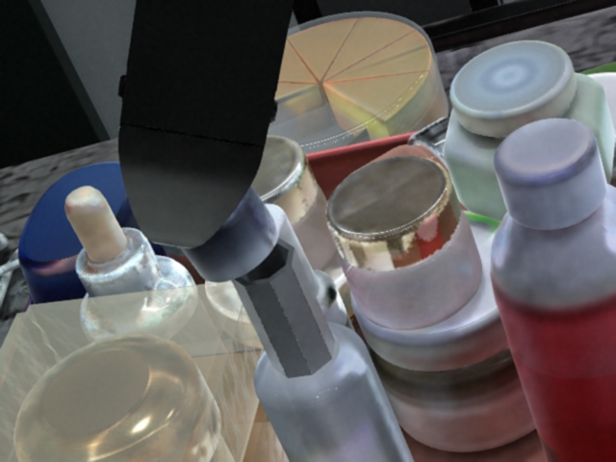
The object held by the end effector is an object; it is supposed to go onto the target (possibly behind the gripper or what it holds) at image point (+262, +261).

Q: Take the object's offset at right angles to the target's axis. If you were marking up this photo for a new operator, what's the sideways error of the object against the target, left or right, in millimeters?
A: Left, 4 mm

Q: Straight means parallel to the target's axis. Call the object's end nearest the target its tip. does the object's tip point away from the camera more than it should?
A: no

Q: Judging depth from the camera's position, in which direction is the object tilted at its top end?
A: Away from the camera's position

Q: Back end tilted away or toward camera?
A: away

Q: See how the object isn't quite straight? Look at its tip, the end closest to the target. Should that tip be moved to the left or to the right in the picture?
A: Left

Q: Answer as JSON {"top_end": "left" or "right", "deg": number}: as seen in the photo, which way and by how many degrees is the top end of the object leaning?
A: {"top_end": "left", "deg": 9}

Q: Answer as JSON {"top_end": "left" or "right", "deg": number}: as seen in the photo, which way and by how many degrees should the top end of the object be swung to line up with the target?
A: {"top_end": "right", "deg": 9}

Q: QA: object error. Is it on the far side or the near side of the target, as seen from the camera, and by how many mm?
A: Near side, 3 mm

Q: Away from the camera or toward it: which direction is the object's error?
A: Toward the camera.
